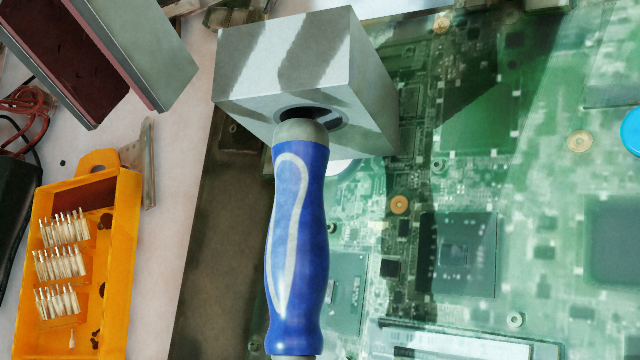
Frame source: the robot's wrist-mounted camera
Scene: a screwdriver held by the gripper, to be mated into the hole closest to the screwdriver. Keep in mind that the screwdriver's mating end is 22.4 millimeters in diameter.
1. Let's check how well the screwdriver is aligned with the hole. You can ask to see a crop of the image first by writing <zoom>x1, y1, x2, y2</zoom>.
<zoom>130, 20, 450, 340</zoom>
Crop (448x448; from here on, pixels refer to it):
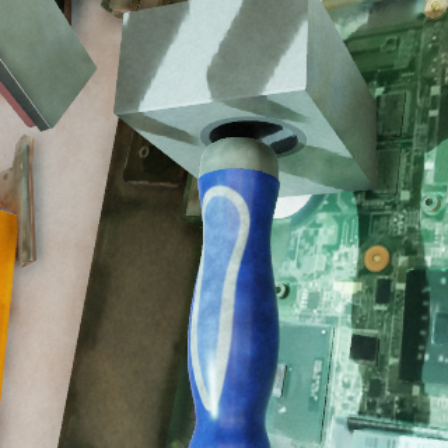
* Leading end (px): (240, 143)
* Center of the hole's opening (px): (253, 139)
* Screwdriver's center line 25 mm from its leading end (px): (237, 226)
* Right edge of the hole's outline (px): (297, 141)
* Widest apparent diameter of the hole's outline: 89 px
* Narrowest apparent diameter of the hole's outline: 35 px
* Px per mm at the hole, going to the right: 3.5
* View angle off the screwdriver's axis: 67°
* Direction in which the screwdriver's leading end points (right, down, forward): [0.02, -0.95, 0.30]
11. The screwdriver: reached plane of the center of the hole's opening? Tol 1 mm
Yes
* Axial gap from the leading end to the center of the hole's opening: 1 mm
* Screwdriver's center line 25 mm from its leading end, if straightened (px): (235, 227)
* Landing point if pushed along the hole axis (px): (240, 140)
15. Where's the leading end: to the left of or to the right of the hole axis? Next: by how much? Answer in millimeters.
Left, 4 mm
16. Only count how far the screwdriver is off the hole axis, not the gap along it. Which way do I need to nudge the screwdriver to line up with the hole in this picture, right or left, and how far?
Right, 4 mm
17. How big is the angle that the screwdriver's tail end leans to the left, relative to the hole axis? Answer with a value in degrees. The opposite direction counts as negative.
-1
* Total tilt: 1°
